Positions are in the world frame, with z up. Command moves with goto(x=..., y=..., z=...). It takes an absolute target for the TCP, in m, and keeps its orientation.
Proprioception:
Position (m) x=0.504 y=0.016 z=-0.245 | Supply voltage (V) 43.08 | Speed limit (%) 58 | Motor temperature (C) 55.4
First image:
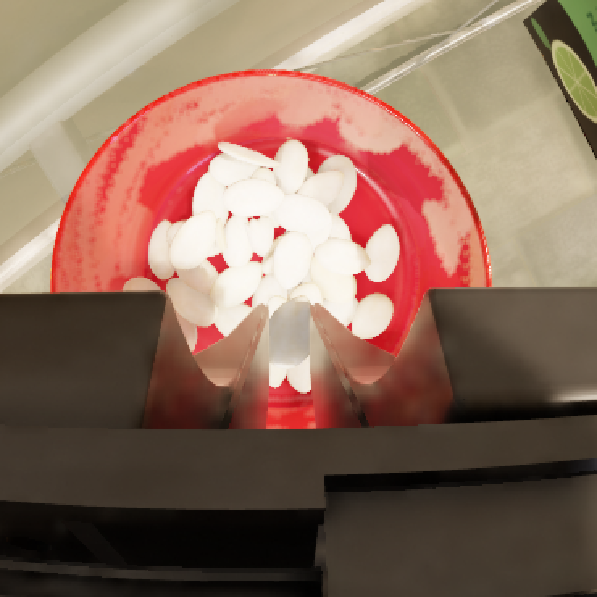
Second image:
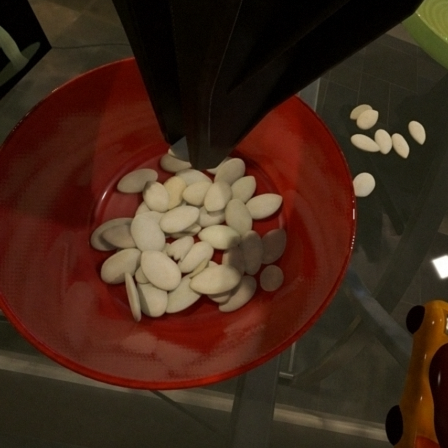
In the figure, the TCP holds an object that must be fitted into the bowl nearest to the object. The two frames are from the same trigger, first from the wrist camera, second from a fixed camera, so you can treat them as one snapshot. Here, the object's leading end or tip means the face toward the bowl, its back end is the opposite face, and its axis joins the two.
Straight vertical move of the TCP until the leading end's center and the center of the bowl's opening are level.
goto(x=0.504, y=0.016, z=-0.248)
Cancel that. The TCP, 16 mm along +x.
goto(x=0.520, y=0.016, z=-0.245)
